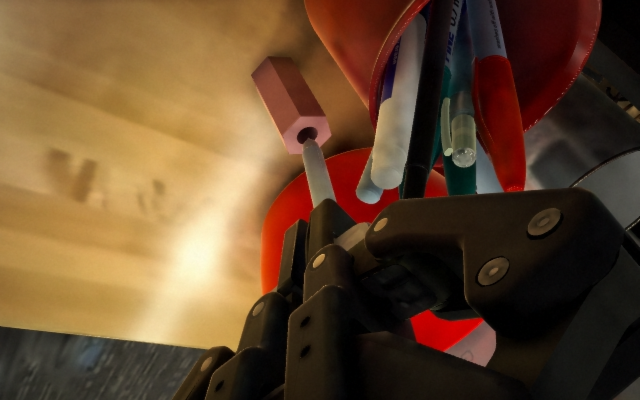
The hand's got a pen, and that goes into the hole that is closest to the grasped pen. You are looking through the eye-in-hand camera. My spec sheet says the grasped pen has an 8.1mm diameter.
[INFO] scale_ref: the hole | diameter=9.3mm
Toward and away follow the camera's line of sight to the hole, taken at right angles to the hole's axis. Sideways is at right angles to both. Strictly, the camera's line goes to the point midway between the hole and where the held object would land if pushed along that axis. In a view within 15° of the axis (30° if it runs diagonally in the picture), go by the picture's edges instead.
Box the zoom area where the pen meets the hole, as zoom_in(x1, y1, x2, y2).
zoom_in(270, 100, 370, 200)
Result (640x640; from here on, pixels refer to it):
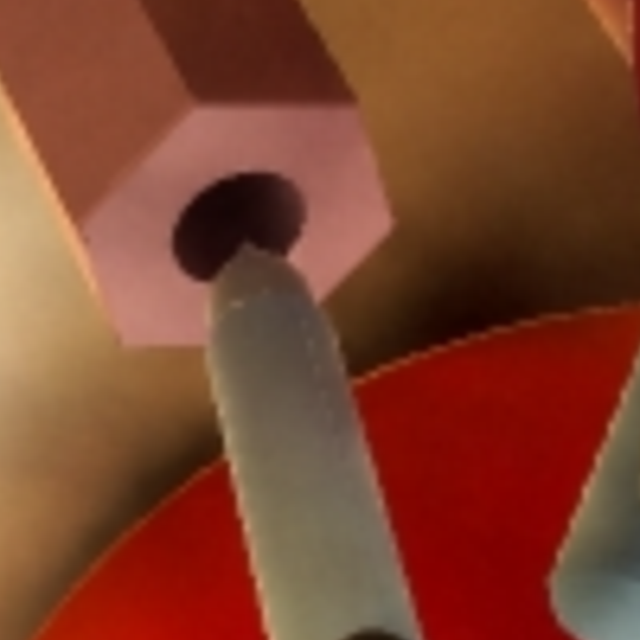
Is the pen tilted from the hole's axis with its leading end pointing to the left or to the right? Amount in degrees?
7 deg right
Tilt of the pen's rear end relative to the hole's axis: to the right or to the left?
Left
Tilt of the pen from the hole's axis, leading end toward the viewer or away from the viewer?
Away
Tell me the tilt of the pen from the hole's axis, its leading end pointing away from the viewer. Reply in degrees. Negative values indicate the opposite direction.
18
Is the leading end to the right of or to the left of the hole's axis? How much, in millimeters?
0.2 mm left
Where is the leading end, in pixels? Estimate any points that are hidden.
(245, 246)
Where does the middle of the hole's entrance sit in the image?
(239, 228)
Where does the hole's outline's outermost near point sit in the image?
(214, 182)
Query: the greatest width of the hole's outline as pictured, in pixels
143
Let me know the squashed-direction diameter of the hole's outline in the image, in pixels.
102
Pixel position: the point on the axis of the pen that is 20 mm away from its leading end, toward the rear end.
(284, 398)
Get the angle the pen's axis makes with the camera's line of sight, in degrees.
28
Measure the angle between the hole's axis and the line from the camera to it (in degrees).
45
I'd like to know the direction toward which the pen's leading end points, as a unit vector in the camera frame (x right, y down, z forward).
[-0.13, -0.54, 0.83]
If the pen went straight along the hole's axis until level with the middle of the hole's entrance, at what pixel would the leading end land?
(238, 232)
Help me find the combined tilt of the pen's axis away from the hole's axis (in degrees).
19
